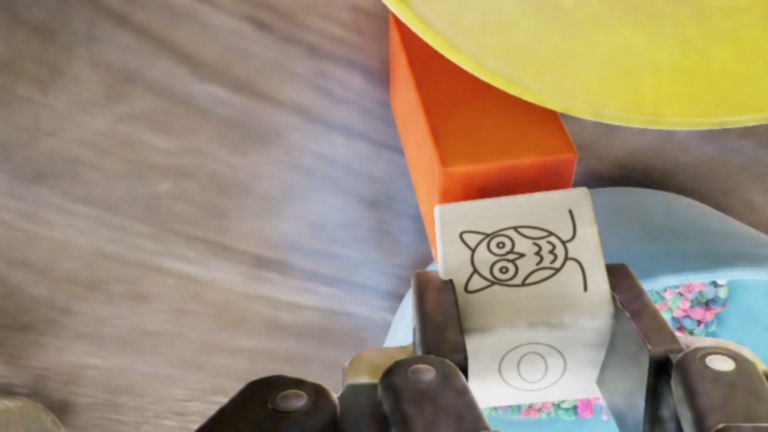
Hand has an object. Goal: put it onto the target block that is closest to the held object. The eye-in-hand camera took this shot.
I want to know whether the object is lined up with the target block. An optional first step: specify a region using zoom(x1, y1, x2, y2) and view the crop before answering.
zoom(290, 40, 640, 390)
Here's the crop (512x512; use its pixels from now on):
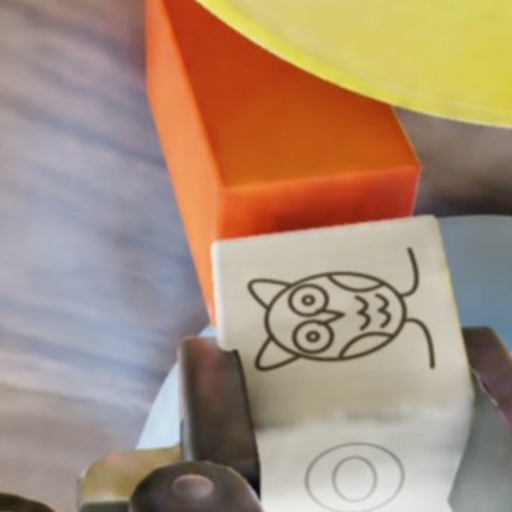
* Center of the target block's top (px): [313, 253]
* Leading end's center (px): [328, 291]
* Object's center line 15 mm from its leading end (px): [340, 381]
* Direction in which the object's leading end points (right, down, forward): [-0.02, -0.78, 0.63]
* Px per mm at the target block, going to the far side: 4.7
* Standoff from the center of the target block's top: 7.1 mm
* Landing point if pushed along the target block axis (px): [314, 256]
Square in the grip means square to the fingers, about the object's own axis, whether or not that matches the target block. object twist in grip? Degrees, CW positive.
-9.7°
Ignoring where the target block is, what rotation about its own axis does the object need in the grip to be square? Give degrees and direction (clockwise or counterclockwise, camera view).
9.7° clockwise
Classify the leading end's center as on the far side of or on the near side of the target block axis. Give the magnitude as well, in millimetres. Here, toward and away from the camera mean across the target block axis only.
0.8 mm to the far side
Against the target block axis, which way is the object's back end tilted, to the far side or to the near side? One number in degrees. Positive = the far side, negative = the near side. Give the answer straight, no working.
+3.5
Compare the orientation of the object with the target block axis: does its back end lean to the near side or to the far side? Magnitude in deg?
3.5° to the far side
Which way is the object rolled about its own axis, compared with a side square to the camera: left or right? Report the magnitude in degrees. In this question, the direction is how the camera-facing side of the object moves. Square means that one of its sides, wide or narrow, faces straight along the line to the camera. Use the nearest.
1.6° right
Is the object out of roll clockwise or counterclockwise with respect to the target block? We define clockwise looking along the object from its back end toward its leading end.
Counterclockwise
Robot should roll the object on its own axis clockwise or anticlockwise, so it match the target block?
clockwise
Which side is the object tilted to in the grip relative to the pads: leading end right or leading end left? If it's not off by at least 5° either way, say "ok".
ok
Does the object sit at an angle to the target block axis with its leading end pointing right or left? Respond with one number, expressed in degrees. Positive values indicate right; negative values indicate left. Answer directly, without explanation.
+10.1
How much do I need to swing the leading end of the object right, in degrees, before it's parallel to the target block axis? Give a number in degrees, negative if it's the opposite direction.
-10.1
